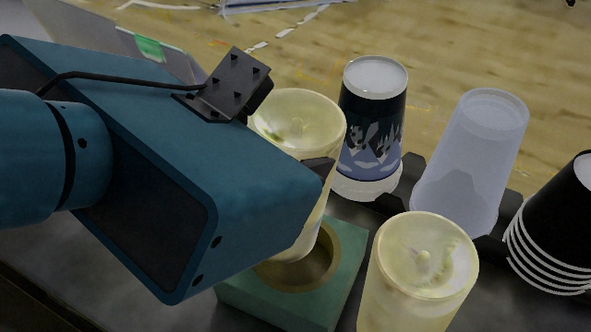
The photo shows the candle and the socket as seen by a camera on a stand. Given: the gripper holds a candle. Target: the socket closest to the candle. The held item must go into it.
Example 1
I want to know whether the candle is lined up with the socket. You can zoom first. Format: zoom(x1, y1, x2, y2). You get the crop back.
zoom(150, 42, 440, 332)
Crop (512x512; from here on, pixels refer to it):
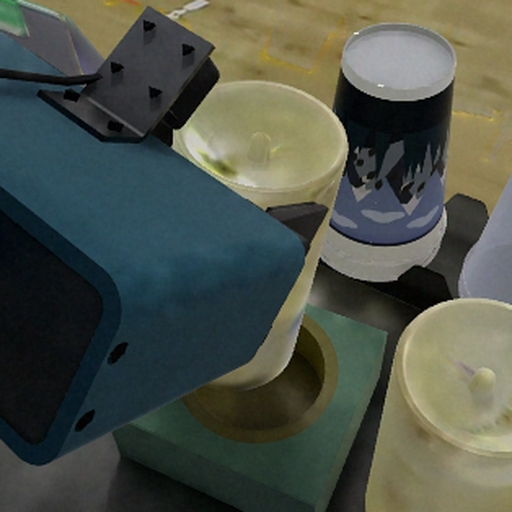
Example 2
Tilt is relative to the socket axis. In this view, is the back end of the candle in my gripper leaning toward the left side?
No
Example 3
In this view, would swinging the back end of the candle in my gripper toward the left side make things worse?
No
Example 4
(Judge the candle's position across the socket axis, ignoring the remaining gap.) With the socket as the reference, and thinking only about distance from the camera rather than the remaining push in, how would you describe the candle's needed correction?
Closer to the camera
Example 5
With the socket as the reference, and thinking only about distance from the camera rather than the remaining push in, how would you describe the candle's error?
Further from the camera than the target
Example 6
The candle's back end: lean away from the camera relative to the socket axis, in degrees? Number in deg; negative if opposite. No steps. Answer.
1
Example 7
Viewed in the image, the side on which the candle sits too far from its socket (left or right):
Left
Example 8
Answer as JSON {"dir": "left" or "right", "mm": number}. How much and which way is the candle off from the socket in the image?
{"dir": "left", "mm": 14}
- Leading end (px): (229, 334)
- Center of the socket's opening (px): (257, 367)
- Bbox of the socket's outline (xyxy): [189, 311, 325, 430]
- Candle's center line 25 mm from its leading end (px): (233, 307)
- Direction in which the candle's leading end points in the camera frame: [-0.12, 0.69, 0.72]
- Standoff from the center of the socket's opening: 8 mm
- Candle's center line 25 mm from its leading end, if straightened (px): (226, 308)
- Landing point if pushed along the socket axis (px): (229, 342)
